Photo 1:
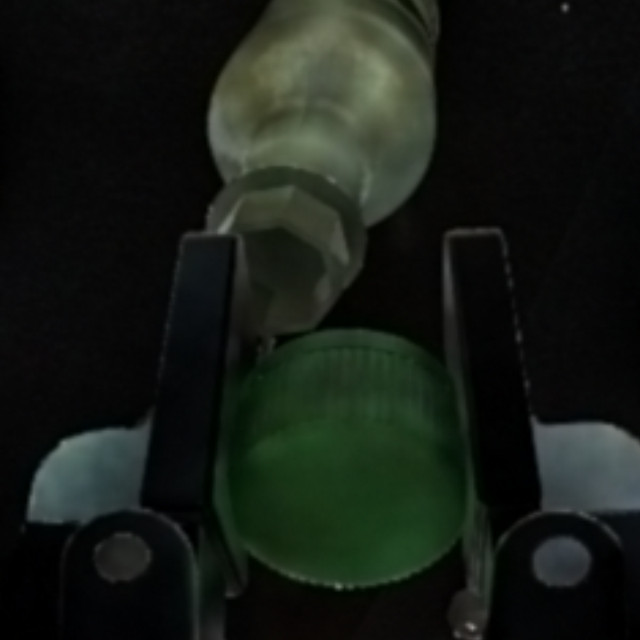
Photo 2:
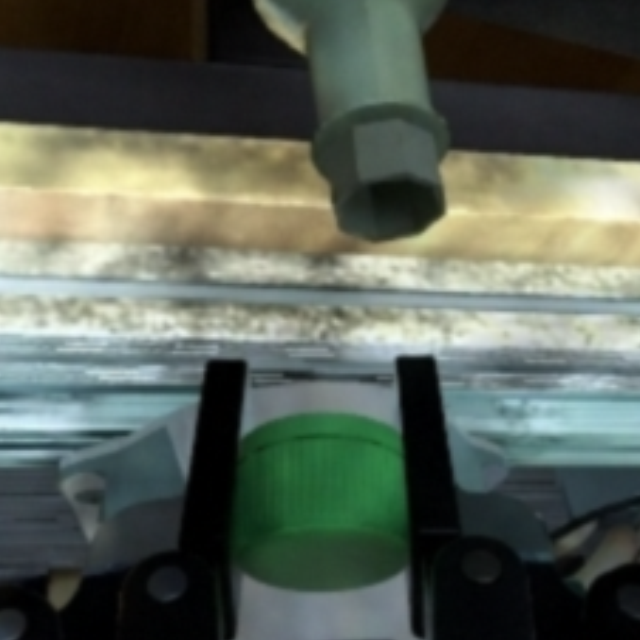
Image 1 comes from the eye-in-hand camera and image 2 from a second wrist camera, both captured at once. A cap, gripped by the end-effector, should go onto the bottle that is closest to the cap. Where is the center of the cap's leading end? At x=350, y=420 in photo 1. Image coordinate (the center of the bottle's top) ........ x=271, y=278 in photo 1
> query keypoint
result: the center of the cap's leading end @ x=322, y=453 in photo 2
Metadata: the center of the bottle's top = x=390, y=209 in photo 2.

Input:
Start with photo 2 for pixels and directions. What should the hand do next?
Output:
Swing the cap's rear end 3° right and 3° to the far side, pivoting on its leading end. Shift the cap 15.9 mm right and 2.1 mm to the near side. Then slide it straight on.
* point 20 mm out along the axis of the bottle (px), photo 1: x=249, y=347
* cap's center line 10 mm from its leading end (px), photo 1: x=347, y=475
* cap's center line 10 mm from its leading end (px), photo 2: x=323, y=520
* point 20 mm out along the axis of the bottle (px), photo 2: x=406, y=308
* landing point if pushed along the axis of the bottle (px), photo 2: x=302, y=227
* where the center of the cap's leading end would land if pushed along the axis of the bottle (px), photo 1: x=374, y=259
